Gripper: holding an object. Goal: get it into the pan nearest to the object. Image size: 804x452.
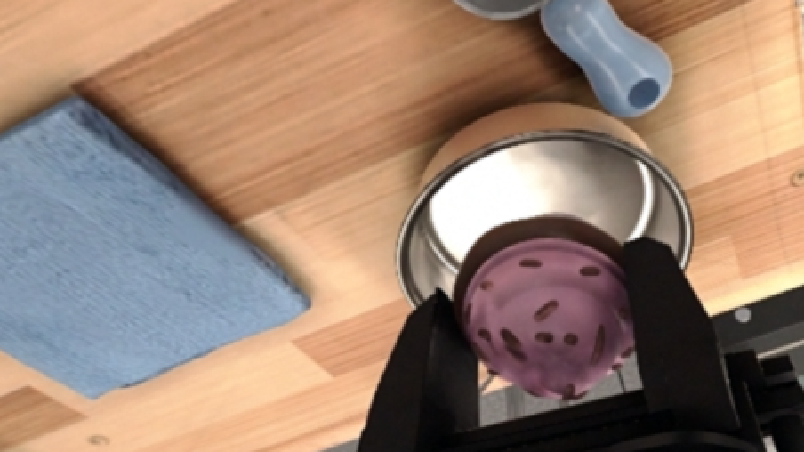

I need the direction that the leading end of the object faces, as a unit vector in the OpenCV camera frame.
[0.09, -0.45, 0.89]

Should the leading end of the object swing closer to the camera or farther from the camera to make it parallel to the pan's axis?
Closer

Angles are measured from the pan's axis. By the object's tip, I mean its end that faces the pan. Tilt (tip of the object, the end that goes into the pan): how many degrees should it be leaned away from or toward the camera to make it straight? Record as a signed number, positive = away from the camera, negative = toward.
-15°

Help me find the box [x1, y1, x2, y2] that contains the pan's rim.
[410, 140, 683, 348]

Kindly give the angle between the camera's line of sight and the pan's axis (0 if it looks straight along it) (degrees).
44 deg

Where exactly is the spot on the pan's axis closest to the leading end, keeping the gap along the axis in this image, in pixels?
(554, 282)

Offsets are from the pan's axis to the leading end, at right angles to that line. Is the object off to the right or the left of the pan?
It's off to the right.

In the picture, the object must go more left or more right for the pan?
More left

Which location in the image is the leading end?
(556, 255)

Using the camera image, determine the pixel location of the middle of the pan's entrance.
(550, 260)

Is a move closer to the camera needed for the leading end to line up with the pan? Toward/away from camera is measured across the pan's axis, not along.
No

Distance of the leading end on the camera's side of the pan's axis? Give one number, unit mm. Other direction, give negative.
11.6

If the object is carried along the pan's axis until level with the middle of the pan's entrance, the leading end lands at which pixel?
(552, 233)

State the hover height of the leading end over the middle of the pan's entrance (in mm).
10.0 mm

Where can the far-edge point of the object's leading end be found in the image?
(562, 297)

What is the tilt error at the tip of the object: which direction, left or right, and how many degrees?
Right, 9°

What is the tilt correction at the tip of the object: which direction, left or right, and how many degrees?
Left, 9°

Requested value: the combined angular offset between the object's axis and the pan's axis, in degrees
17 deg
